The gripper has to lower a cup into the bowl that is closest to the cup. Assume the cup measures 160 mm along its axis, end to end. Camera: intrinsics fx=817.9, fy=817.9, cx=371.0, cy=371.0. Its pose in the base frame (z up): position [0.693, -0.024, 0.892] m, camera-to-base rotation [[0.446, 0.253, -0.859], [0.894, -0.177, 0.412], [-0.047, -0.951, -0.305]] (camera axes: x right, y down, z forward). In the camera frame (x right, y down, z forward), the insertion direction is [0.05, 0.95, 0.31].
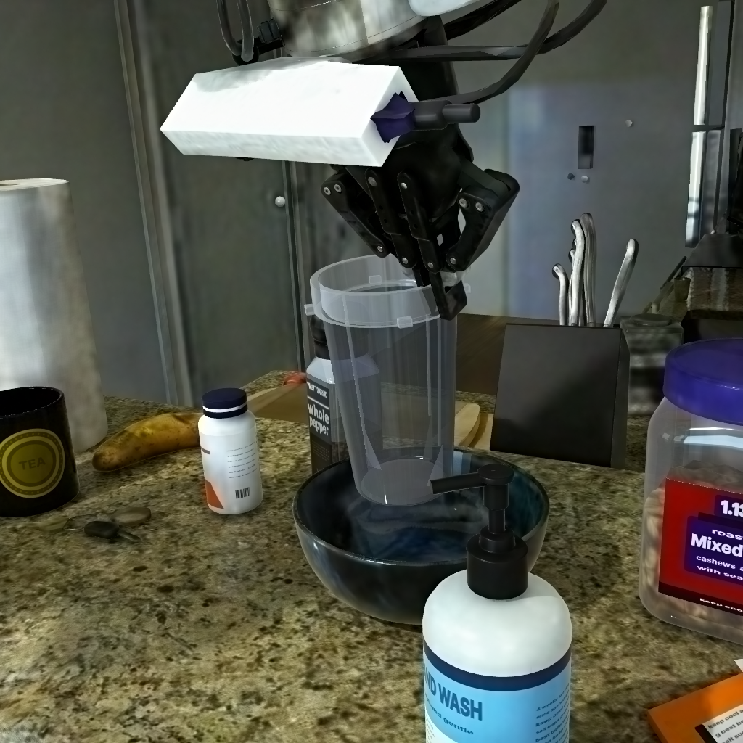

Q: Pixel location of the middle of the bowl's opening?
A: (418, 497)

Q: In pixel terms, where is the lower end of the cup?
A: (404, 481)

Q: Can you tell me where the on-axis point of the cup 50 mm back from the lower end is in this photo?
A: (398, 421)

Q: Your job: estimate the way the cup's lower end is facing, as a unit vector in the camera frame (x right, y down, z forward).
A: [0.09, 0.92, 0.38]

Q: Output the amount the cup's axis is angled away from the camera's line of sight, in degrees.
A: 60°

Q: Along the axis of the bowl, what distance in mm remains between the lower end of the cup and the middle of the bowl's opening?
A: 3.8 mm

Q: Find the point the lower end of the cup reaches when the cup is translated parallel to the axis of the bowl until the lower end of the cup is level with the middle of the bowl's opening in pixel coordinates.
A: (404, 486)

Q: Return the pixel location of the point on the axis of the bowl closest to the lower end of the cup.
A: (418, 492)

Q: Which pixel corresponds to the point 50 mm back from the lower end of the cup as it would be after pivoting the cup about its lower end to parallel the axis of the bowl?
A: (401, 418)

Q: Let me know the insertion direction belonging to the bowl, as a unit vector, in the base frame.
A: [0.00, 0.00, -1.00]

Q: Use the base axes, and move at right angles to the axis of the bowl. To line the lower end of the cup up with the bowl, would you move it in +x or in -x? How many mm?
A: +x, 20.8 mm

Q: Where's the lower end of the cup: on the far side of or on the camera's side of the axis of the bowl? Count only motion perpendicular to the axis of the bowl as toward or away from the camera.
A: far side

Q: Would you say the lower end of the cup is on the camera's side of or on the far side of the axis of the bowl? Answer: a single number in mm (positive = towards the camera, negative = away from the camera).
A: -18.2

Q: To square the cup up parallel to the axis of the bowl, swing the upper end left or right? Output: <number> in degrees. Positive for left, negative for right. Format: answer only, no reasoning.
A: -2

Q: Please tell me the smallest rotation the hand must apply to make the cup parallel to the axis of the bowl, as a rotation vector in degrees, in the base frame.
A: [-4, -3, 0]

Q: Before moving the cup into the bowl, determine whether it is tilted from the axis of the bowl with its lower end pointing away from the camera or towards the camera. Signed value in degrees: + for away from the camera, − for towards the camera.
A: 4

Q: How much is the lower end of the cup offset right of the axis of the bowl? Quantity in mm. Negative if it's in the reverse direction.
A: -10.2

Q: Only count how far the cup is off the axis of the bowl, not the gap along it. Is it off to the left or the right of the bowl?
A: left

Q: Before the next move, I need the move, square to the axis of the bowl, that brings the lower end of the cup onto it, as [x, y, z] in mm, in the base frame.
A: [20.8, 0.4, 0.0]

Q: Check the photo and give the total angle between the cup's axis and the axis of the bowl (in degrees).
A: 5°
